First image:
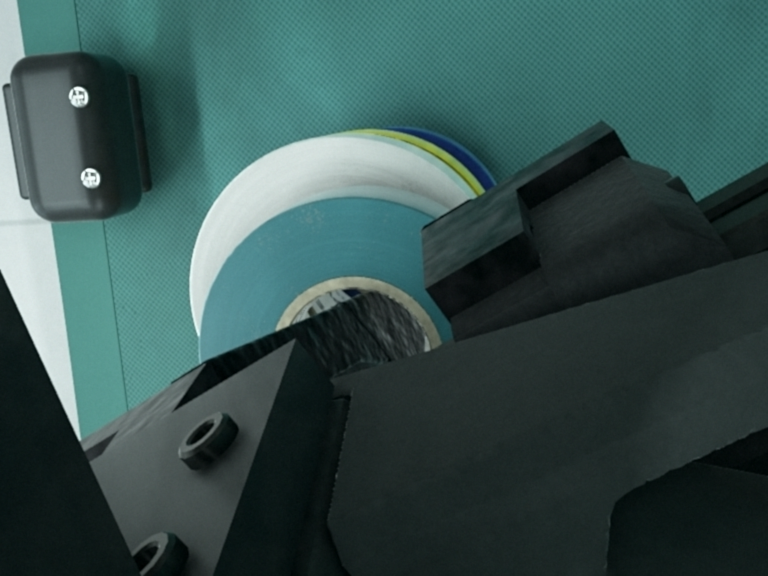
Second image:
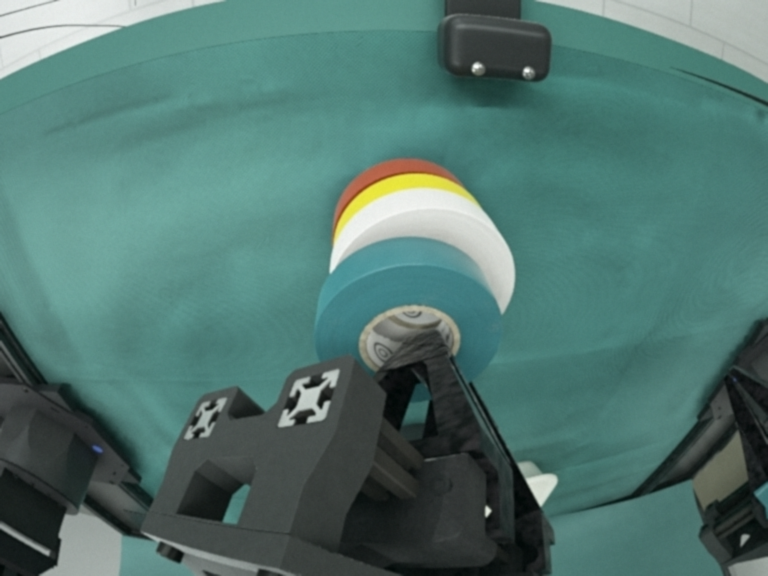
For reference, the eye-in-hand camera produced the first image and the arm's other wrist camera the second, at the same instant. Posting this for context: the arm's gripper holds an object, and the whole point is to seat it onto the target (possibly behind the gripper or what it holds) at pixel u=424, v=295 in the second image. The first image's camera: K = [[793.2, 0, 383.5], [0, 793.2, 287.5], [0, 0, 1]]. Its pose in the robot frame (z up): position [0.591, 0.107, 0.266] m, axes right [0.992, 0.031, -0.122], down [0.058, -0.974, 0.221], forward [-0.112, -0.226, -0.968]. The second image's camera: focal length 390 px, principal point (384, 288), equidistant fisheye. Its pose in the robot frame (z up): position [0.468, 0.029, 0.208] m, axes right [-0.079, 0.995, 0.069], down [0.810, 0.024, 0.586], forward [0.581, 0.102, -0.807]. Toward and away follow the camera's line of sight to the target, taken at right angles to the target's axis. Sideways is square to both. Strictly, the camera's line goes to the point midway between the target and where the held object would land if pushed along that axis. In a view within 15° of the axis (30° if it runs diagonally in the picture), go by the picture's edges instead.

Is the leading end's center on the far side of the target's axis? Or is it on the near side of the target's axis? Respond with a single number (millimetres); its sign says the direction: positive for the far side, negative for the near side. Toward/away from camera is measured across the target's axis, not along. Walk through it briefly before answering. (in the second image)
The second image: leading end at (405, 313), target at (424, 295)
The first image: leading end at (369, 334), target at (344, 299)
Let g be the gap along the axis, d the offset away from the second image's camera, and s the offset to the right in the second image
s ≈ -9.0 mm
In the second image it looks 5.2 mm out along the axis: 0.62 g + 0.78 d + 0.04 s = 5.2
In the first image it looks 3.2 mm out along the axis: 0.29 g - 0.74 d - 0.61 s = 3.2
Solving: g = 3.4 mm, d = 4.4 mm
Answer: 4.4
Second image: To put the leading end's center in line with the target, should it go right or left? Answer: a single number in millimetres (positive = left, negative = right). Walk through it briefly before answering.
Leading end at (405, 313), target at (424, 295)
Gap along the axis ≈ 3.3 mm
Pushed straight on, it lands at (404, 308)
Its miss has a component of 22.2 px left
Scale that way ≈ 2.46 px/mm
Offset = 22.2 / 2.46 = 9.0 mm
Answer: -9.0
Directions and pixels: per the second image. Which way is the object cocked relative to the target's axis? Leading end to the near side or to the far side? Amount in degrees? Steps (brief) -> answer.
Leading end at (405, 313)
10 mm back along its center line: (407, 329)
If it were straight, that would be at (408, 329)
The difference has a component of 0.3 px to the near side
At about 1.91 px/mm, that's 0.3 / 1.91 = 0.2 mm
Its tail end leans asin(0.2 / 10) = 1° that way, so its leading end points to the far side
Answer: far side, 1°
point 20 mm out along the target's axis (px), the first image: (328, 321)
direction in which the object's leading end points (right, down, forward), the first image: [0.13, -0.25, 0.96]
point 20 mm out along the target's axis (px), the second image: (432, 328)
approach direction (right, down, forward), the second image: [-0.07, -0.59, 0.81]
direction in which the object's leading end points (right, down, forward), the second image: [-0.04, -0.58, 0.81]
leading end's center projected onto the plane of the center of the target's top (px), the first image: (371, 330)
